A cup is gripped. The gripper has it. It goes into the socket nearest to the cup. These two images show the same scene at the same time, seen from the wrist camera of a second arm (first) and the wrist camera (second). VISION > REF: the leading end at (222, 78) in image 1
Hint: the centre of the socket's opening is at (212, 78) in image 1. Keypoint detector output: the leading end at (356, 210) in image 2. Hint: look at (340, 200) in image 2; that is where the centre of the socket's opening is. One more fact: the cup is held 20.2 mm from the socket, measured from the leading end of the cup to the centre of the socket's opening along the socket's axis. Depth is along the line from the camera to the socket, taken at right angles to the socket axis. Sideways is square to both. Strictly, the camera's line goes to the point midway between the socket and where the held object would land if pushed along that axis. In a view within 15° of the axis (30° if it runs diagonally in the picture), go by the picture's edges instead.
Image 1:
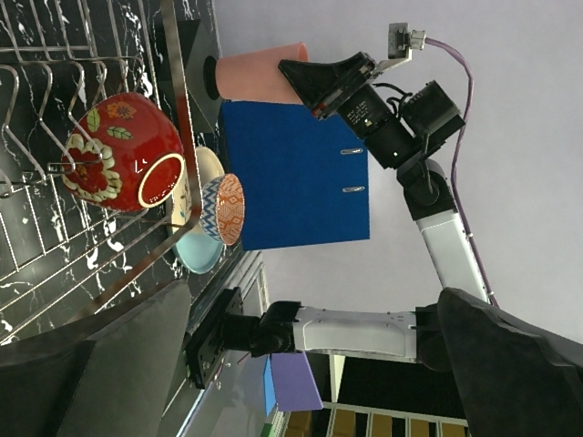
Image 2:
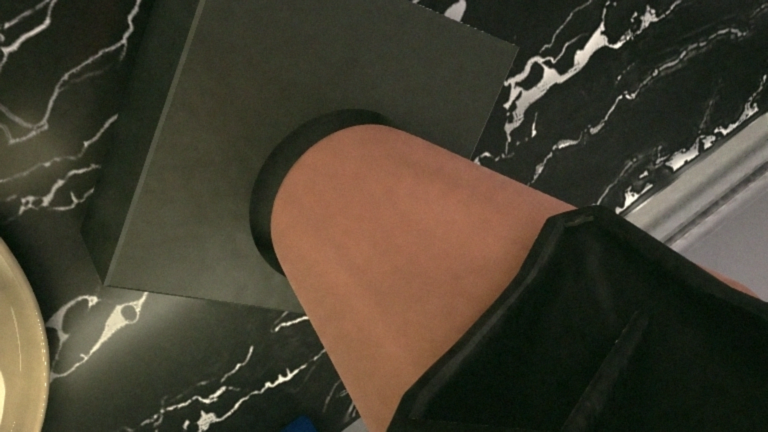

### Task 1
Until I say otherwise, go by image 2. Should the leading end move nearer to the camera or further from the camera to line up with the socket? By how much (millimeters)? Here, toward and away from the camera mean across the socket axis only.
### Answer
Further, 7 mm
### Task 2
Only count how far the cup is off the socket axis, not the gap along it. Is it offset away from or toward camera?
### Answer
Toward
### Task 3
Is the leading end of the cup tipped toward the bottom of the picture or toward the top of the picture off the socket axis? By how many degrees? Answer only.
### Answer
0 deg
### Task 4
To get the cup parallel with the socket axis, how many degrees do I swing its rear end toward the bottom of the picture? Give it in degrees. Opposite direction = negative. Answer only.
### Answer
0
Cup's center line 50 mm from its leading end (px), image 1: (253, 77)
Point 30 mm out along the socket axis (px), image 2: (379, 236)
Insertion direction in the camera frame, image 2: [-0.46, -0.41, 0.79]
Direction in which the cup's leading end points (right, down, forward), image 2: [-0.46, -0.42, 0.78]
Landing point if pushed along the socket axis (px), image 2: (330, 187)
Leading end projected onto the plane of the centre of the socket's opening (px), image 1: (210, 79)
